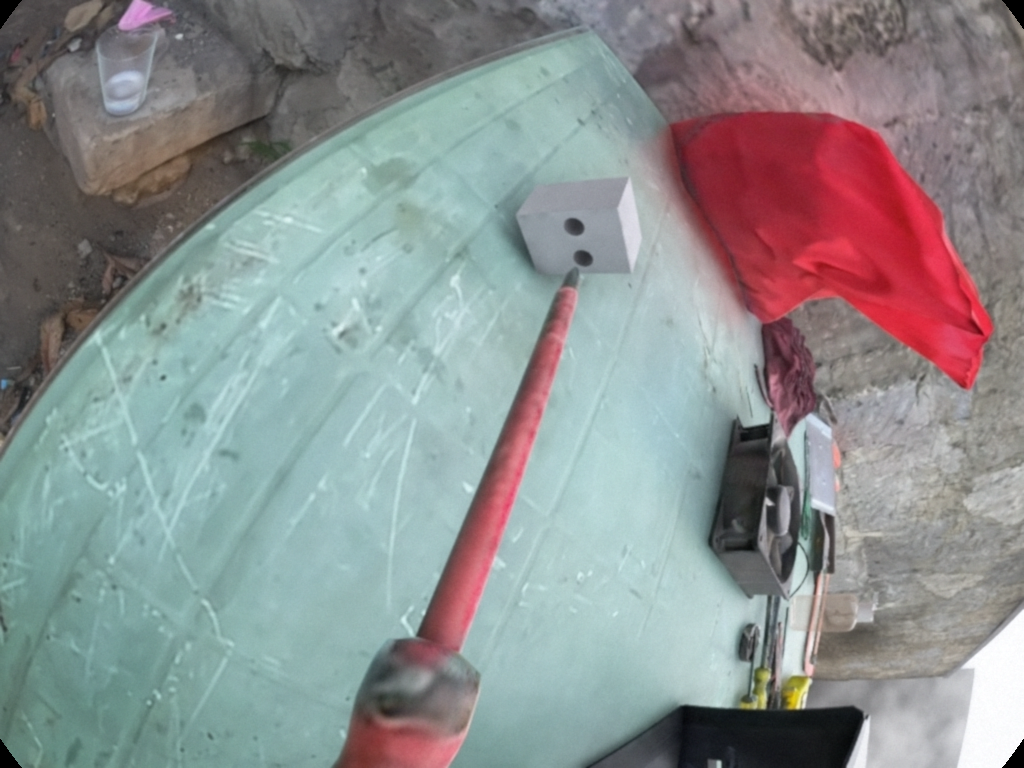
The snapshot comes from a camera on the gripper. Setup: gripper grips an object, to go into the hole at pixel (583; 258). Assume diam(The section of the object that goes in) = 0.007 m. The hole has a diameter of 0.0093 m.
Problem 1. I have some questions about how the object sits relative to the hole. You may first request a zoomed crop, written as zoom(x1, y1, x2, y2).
zoom(490, 180, 650, 340)
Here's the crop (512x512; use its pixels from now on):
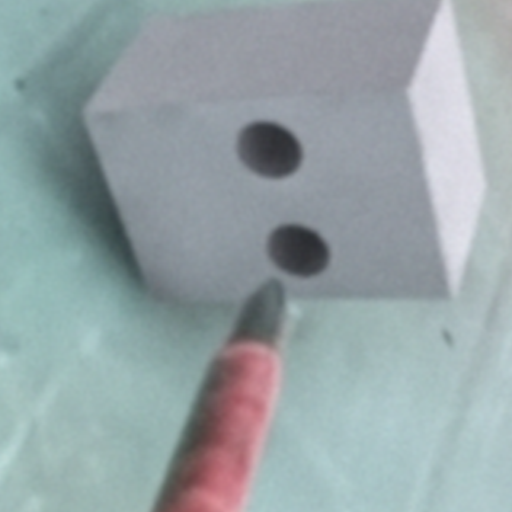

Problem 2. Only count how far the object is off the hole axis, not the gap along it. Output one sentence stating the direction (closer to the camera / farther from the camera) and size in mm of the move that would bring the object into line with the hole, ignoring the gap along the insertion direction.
Move it 8.1 mm farther from the camera.

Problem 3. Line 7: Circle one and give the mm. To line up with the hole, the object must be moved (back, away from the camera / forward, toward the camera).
Back, away from the camera, 8.1 mm
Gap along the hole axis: 0.0186 m

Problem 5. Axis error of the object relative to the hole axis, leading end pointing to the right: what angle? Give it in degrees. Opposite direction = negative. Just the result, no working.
-2
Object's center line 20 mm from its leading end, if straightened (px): (226, 392)
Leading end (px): (272, 288)
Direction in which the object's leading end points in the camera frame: [0.27, -0.65, 0.72]
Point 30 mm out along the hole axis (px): (237, 391)
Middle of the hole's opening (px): (298, 251)
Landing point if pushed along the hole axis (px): (308, 206)

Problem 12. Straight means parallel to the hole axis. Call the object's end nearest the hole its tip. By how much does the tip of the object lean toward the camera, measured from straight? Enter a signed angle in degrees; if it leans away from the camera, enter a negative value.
-14°

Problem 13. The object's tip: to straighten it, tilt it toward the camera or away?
Toward, by 14°.
